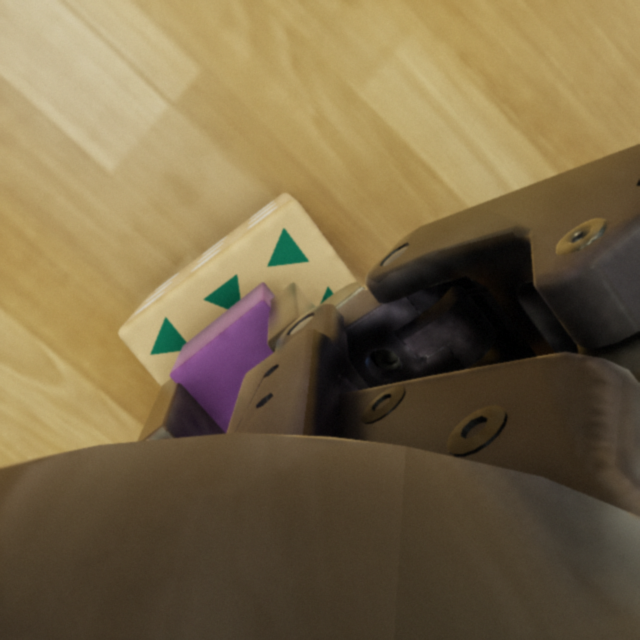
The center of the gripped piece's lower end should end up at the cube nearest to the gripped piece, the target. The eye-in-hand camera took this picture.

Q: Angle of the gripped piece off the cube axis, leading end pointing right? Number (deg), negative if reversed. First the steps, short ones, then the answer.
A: Leading end at [256, 354]
10 mm back along its center line: [256, 365]
If it were straight, that would be at [256, 364]
The difference has a component of 0.4 px left
At about 4.41 px/mm, that's 0.4 / 4.41 = 0.1 mm
Its rear end leans asin(0.1 / 10) = 1° that way, so its leading end points right
Answer: +1
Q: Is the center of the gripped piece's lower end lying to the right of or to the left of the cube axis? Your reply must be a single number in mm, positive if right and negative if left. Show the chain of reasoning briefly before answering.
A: Leading end at [256, 354], cube at [272, 353]
Gap along the axis ≈ 1.1 mm
Pushed straight on, it lands at [256, 353]
Its miss has a component of 15.9 px left
Scale that way ≈ 4.13 px/mm
Offset = 15.9 / 4.13 = 3.8 mm
Answer: -3.8
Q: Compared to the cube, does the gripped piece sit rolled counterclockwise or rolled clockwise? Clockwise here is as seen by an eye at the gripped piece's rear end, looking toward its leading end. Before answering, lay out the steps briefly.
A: Across its leading end, its midline runs from [216, 386] to [297, 321]
Matched to the cube, that would run from [215, 384] to [298, 323]
So it's rolled about 2° counterclockwise
Answer: Counterclockwise
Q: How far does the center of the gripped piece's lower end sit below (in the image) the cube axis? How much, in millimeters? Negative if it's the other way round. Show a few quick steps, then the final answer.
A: Leading end at [256, 354], cube at [272, 353]
Gap along the axis ≈ 1.1 mm
Pushed straight on, it lands at [256, 353]
Its miss has a component of 0.4 px toward the top of the picture
Scale that way ≈ 4.0 px/mm
Offset = 0.4 / 4.0 = 0.1 mm
Answer: -0.1
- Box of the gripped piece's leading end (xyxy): [181, 280, 330, 424]
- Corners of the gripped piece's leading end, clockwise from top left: [181, 346], [263, 280], [330, 361], [250, 424]
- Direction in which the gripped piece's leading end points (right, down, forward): [-0.07, -0.20, 0.98]
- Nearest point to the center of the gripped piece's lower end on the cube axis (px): [272, 354]
